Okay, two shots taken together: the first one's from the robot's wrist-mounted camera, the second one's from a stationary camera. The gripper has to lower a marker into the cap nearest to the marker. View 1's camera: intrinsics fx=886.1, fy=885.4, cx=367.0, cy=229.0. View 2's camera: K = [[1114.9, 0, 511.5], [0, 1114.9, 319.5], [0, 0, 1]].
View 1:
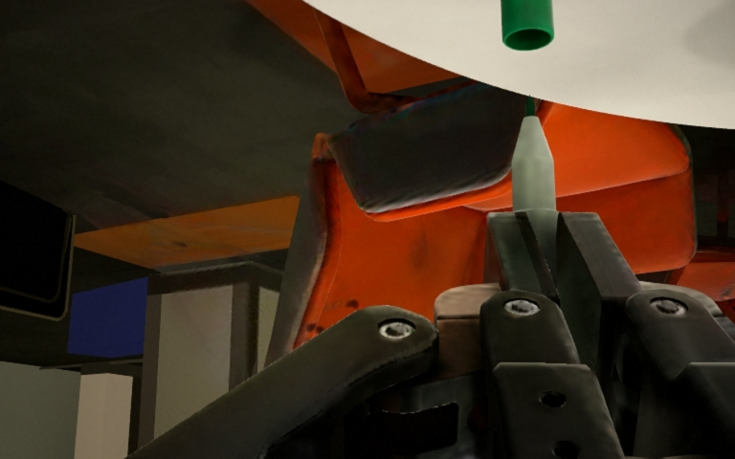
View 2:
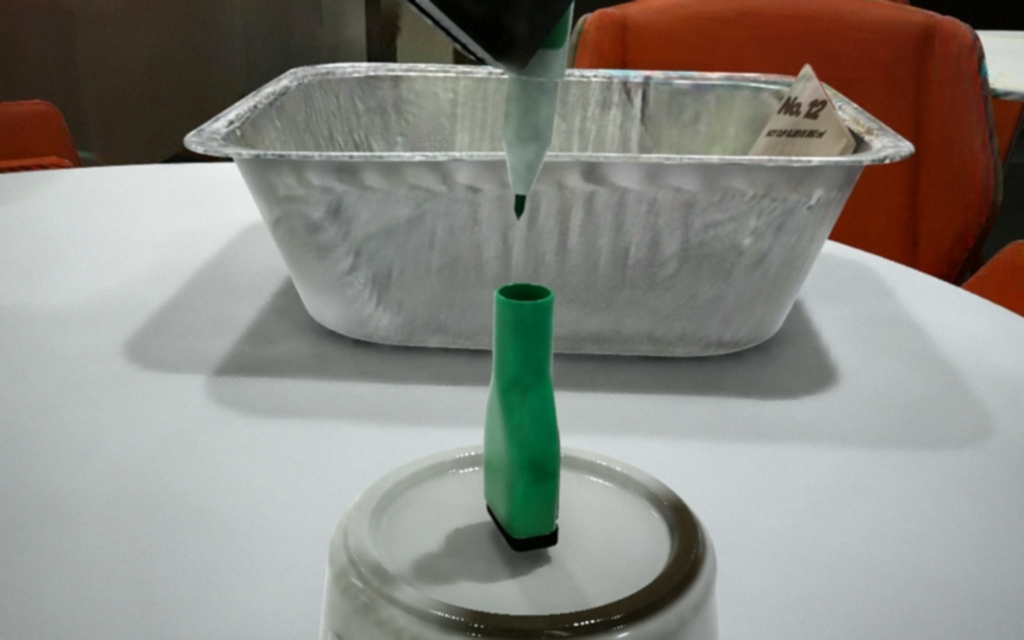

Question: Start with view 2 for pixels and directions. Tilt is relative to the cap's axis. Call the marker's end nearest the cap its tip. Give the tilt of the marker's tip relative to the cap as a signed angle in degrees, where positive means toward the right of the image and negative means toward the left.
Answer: -5°
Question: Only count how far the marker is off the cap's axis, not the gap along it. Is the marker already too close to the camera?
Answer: Yes
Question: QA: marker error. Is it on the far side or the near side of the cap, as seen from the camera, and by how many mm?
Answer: Near side, 1.3 mm
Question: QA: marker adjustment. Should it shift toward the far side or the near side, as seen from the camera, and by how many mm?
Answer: Far side, 1.3 mm
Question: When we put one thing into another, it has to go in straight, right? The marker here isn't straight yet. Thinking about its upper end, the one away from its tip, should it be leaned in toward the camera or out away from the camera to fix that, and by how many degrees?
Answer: In toward the camera, 3 degrees.
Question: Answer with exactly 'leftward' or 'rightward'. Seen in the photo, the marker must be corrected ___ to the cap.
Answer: rightward
